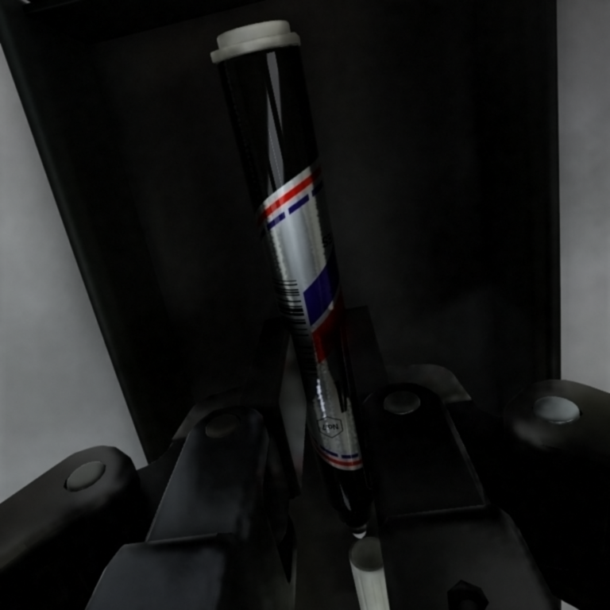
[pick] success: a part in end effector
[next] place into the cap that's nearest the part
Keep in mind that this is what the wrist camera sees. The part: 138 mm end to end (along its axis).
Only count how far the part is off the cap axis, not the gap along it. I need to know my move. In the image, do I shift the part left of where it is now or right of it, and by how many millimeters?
Right of it, 1.9 mm
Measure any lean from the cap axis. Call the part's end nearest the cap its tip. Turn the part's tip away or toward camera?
toward
